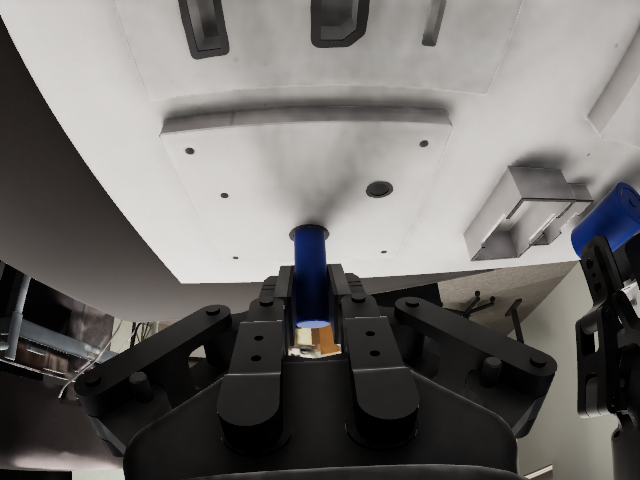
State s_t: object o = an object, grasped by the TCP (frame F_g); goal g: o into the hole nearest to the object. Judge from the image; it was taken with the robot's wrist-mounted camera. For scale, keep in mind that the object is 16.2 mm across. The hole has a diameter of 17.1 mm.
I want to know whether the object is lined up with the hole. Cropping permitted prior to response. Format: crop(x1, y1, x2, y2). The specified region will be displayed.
crop(230, 190, 400, 360)
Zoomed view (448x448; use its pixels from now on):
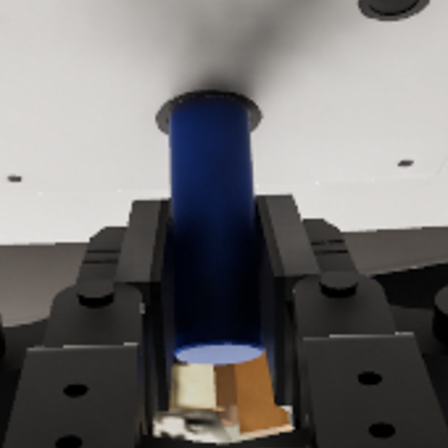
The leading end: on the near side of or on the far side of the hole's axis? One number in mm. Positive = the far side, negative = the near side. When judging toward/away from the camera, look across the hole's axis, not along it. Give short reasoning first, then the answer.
Leading end at (208, 114), hole at (209, 119)
Gap along the axis ≈ 0.4 mm
Pushed straight in, it lands at (208, 112)
Its miss has a component of 6.7 px to the near side
Scale that way ≈ 2.54 px/mm
Offset = 6.7 / 2.54 = 2.6 mm
Answer: -2.6
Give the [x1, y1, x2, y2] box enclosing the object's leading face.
[168, 93, 249, 133]
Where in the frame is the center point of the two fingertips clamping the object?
(215, 262)
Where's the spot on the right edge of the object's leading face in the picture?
(249, 112)
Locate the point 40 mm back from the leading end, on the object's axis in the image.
(217, 307)
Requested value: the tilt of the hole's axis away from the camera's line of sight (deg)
59 degrees
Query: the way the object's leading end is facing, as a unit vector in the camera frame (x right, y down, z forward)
[-0.05, -0.88, 0.47]
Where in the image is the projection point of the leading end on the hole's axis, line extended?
(209, 120)
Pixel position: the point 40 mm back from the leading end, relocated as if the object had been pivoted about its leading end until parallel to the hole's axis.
(217, 305)
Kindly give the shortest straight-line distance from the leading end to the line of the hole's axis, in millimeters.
2.6 mm
